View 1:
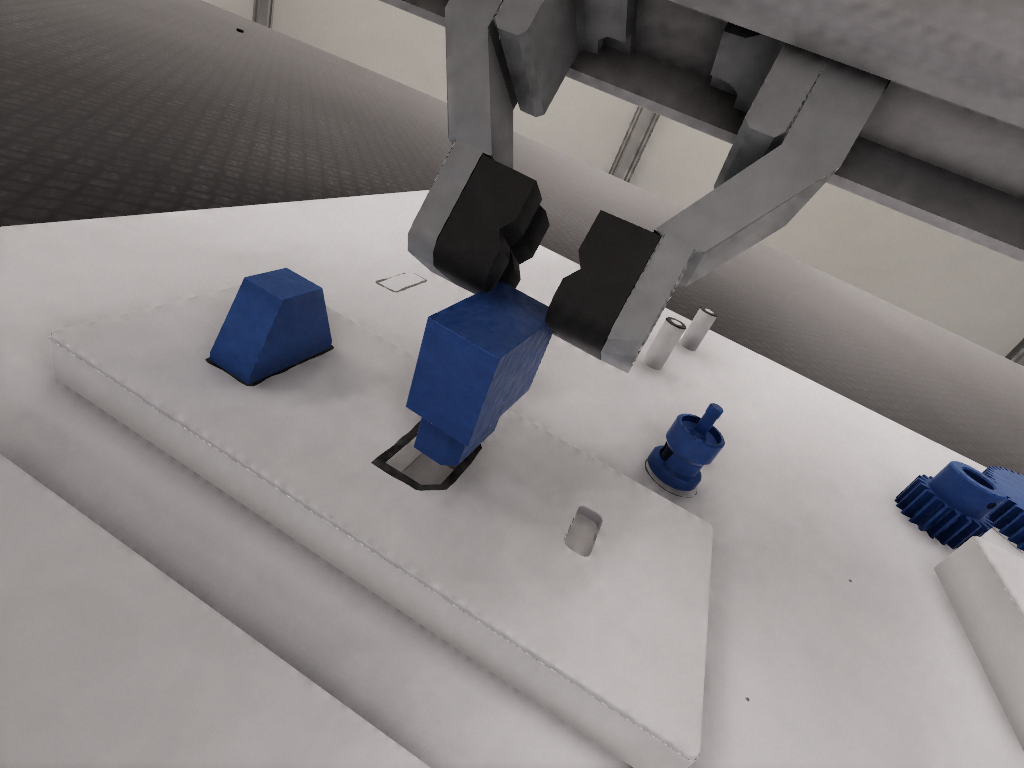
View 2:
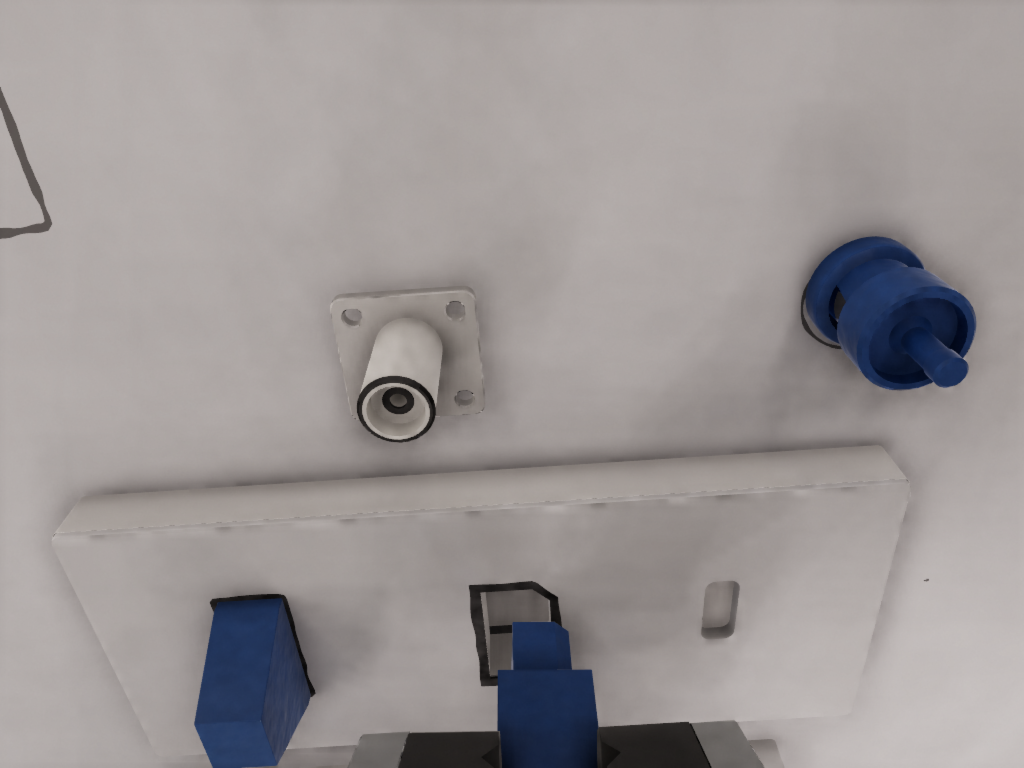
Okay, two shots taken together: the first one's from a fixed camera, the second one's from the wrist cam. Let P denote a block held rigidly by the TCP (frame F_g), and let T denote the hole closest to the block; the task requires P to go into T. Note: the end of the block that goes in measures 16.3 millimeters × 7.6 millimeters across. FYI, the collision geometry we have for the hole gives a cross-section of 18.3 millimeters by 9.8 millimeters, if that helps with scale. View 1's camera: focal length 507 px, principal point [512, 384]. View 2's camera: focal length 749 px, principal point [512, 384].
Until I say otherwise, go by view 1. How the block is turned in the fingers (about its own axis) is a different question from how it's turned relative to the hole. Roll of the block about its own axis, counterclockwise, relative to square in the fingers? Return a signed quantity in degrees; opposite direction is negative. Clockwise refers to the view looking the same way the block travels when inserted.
-3

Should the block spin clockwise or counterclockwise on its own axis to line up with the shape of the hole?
counterclockwise

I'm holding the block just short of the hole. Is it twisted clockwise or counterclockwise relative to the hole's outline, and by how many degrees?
Clockwise, 4 degrees.

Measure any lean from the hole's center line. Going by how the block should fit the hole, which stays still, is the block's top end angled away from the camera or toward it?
The top end is angled 4 degrees toward the camera.

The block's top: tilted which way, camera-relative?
Toward the camera.

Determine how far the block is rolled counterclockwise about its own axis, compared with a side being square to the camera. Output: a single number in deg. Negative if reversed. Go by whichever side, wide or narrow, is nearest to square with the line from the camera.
-21

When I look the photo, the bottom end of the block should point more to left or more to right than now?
left

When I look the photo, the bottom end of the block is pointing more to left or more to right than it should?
right

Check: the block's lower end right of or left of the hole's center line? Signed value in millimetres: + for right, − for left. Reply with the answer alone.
2.8

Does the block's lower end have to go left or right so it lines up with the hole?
left

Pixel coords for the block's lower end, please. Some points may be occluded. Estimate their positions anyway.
[459, 435]

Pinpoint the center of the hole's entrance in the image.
[436, 450]

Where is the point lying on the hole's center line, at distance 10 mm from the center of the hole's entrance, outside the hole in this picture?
[452, 406]

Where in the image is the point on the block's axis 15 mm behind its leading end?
[482, 367]

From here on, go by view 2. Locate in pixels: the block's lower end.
[538, 658]

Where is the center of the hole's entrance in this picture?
[518, 635]

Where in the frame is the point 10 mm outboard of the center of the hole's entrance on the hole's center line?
[520, 694]

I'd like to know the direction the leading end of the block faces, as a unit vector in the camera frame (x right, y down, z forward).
[-0.01, -0.57, 0.82]

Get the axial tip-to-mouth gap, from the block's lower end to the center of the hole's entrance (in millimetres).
4.9

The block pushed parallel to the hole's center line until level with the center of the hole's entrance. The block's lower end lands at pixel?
[536, 631]

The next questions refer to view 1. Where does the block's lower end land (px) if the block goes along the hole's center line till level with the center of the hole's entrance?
[451, 456]

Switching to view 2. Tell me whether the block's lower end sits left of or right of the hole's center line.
right

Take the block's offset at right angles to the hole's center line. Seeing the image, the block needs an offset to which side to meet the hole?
The left
